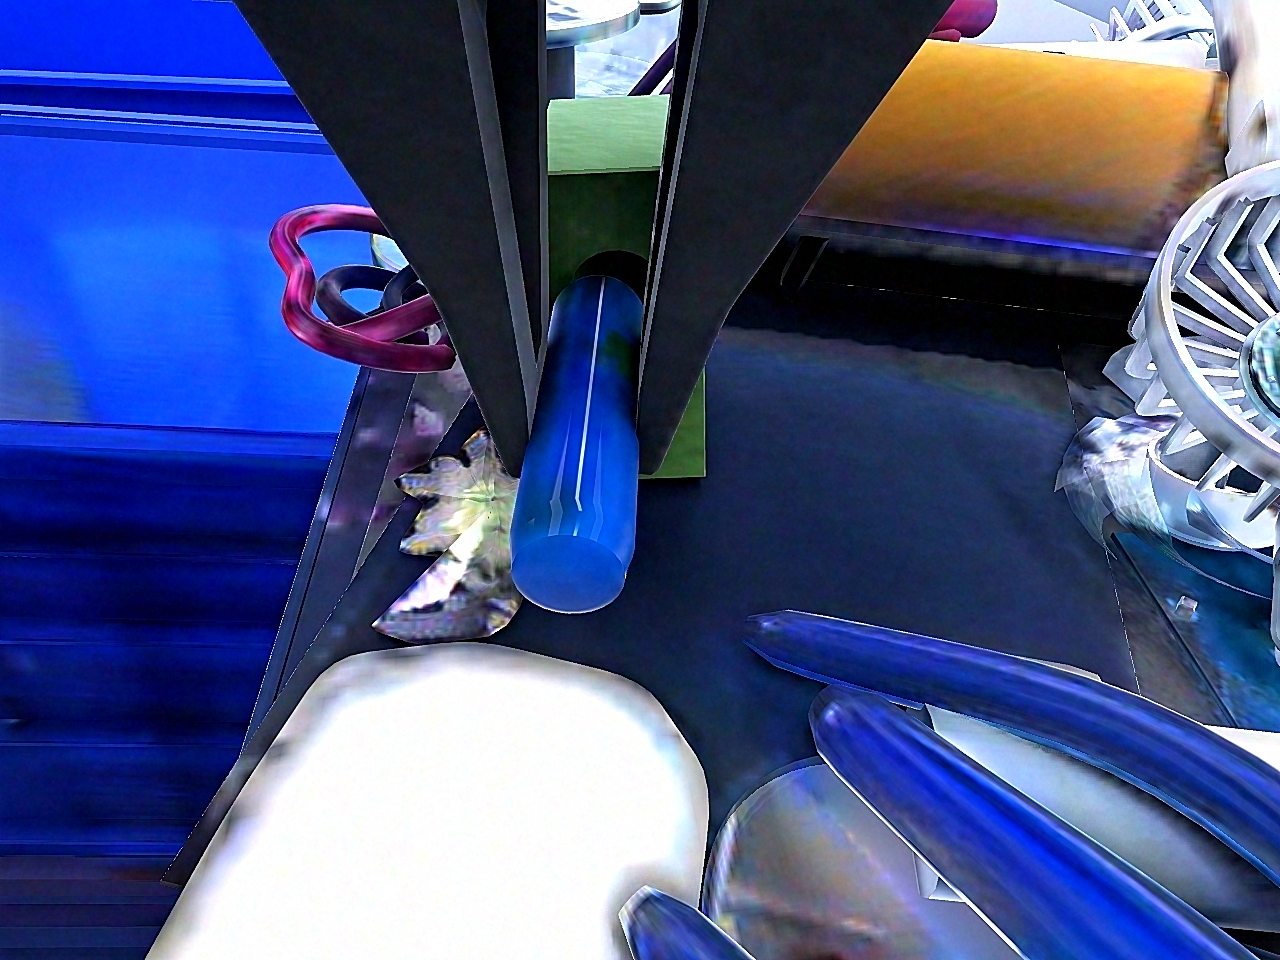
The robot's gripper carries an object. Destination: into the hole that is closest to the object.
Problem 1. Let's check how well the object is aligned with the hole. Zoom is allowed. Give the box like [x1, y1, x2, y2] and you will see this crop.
[390, 190, 830, 630]
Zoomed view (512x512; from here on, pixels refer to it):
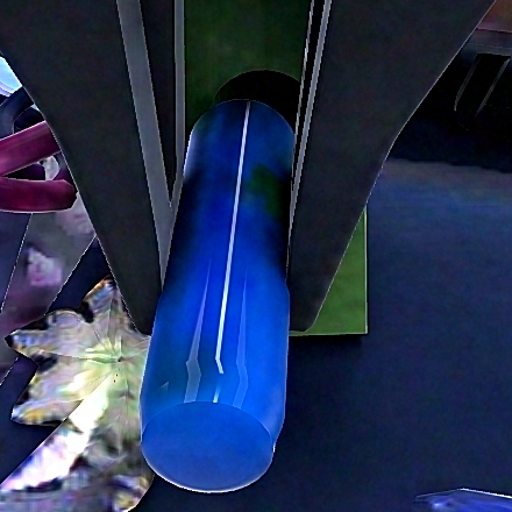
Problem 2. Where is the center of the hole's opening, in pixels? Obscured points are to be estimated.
(264, 123)
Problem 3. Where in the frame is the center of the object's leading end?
(244, 141)
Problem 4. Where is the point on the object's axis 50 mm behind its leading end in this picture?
(214, 402)
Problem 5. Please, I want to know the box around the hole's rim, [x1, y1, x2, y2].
[208, 70, 320, 172]
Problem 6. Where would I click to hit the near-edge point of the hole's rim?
(269, 70)
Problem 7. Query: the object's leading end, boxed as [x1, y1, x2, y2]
[191, 94, 296, 185]
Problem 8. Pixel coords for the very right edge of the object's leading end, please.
(296, 146)
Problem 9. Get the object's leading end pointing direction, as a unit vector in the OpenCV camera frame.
[0.03, -0.65, 0.76]
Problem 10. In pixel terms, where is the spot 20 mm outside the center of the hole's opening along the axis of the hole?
(259, 197)
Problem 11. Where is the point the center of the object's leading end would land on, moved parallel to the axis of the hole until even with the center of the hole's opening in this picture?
(244, 135)
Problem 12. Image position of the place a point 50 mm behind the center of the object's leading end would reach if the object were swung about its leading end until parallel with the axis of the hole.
(220, 375)
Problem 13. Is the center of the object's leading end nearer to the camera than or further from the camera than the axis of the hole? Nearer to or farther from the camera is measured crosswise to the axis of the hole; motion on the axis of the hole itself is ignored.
Further
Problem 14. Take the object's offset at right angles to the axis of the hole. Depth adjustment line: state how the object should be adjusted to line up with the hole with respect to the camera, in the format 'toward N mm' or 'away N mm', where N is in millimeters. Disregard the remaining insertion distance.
toward 2.0 mm
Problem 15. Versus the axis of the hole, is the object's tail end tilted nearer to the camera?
No
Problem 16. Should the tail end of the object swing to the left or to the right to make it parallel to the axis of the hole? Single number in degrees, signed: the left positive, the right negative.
0
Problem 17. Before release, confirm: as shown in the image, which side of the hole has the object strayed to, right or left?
Left
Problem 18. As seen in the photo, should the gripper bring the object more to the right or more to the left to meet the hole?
It should bring it more to the right.
